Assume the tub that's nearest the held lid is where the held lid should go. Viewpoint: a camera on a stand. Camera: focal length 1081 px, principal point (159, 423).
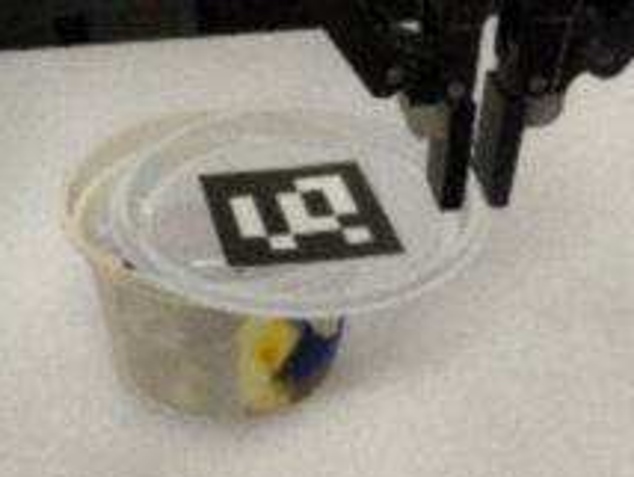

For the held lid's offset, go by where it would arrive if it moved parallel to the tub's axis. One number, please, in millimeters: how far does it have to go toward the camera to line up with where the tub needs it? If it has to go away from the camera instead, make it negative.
-25.5 mm
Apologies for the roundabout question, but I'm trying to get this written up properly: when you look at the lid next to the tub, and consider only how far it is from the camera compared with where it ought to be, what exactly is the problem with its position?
It's too close to the camera
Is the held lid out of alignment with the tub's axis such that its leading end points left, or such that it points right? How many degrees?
0°
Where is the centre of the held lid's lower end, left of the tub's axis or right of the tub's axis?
right
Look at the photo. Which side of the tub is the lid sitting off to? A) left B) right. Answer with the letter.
B
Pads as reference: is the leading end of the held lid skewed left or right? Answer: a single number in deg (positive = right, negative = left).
-1
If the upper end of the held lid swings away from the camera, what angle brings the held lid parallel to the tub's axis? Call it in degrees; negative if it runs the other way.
-1
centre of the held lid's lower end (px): (295, 219)
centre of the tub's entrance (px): (223, 187)
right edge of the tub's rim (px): (382, 185)
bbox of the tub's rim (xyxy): [68, 110, 381, 282]
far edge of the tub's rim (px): (227, 109)
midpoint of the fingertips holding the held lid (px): (465, 192)
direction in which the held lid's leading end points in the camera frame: [0.06, 0.72, 0.69]
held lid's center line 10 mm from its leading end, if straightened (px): (296, 193)
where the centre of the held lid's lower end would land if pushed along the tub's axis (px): (295, 228)
